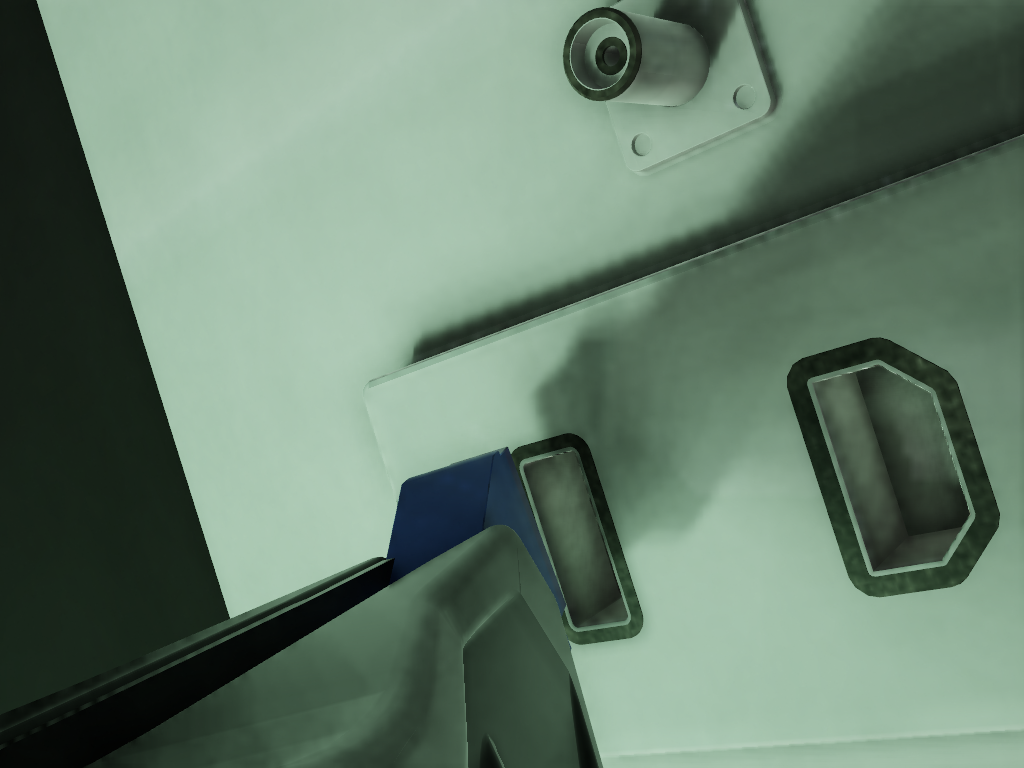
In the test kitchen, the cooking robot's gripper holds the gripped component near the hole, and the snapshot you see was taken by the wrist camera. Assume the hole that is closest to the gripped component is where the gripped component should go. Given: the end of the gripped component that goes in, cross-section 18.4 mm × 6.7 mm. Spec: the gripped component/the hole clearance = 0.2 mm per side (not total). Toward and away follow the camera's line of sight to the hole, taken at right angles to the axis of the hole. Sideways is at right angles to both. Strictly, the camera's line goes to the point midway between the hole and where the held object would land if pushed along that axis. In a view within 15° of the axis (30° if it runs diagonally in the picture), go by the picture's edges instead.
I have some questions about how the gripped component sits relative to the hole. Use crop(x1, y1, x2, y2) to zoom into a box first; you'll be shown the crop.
crop(340, 320, 730, 710)
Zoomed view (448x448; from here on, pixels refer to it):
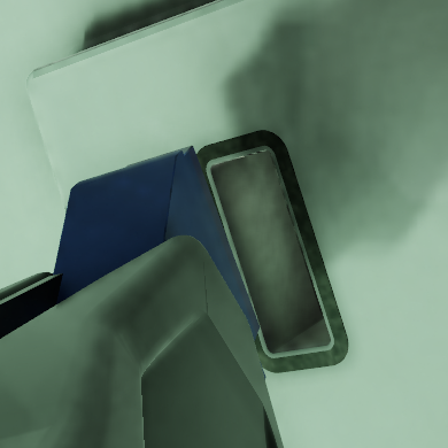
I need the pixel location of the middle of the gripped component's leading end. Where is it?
[193, 246]
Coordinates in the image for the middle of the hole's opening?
[267, 252]
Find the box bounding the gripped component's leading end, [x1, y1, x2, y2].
[126, 144, 260, 346]
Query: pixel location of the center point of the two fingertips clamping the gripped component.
[134, 297]
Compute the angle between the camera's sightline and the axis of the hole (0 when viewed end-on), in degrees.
37
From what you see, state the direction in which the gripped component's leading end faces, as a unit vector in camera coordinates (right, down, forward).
[0.20, -0.16, 0.97]
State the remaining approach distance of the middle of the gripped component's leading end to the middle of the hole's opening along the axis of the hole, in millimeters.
8.5 mm
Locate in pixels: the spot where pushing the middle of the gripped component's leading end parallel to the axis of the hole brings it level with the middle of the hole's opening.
[243, 222]
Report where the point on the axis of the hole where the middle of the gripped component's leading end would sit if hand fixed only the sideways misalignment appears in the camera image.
[218, 279]
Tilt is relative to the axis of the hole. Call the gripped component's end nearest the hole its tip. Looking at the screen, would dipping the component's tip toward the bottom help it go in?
Yes
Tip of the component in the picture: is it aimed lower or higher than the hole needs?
higher
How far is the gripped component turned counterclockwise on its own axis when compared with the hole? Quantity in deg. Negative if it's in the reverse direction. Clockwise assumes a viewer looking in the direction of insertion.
-1
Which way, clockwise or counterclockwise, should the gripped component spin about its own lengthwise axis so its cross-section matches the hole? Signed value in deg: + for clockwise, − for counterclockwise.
-1
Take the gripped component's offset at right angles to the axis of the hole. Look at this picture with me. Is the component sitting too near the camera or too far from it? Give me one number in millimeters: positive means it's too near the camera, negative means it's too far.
-1.0 mm
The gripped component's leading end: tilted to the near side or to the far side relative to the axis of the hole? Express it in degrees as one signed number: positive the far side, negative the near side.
+21
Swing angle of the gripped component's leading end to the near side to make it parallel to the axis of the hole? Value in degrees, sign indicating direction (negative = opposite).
+21
